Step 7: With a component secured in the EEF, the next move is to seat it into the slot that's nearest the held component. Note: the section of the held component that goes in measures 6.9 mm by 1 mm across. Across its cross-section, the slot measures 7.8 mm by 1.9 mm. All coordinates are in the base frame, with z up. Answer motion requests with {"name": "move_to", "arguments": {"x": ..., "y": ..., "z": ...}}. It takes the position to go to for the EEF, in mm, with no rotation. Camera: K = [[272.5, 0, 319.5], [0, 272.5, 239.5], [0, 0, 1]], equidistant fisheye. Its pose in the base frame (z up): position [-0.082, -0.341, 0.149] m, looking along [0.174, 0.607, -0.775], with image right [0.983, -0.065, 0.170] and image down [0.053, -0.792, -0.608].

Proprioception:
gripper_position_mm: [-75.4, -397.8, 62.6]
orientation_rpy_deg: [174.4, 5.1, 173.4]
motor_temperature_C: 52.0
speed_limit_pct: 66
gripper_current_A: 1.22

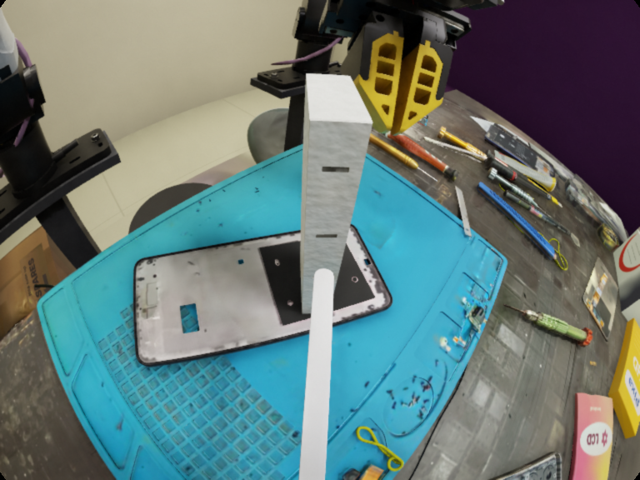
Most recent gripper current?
1.22 A
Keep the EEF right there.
{"name": "move_to", "arguments": {"x": -75.4, "y": -397.8, "z": 62.6}}
